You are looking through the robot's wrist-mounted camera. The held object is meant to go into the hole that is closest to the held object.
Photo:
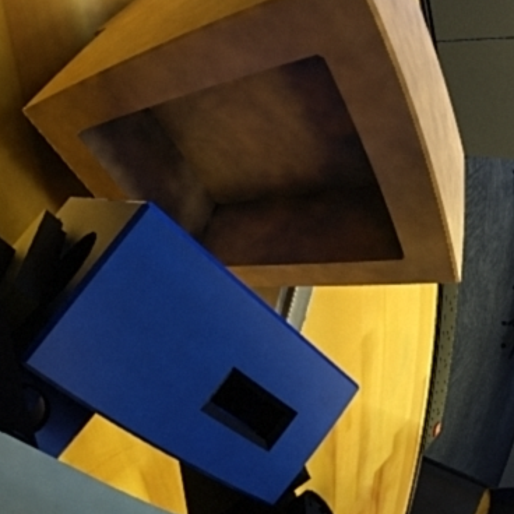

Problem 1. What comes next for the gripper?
Tilt the held object's tail end 10.5° to the right and 21.0° toward the viewer, pivoting on its leading end. Twist it 15.6° clockwise, as seen from its tail end. Then slide it straight in.
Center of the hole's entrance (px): [234, 192]
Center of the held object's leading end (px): [191, 276]
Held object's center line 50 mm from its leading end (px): [68, 430]
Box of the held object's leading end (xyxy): [71, 194, 363, 387]
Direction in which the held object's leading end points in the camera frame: [0.61, -0.77, 0.20]
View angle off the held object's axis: 83.5°
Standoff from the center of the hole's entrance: 29.7 mm
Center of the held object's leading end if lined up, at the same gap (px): [193, 275]
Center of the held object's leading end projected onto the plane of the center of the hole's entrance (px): [232, 192]
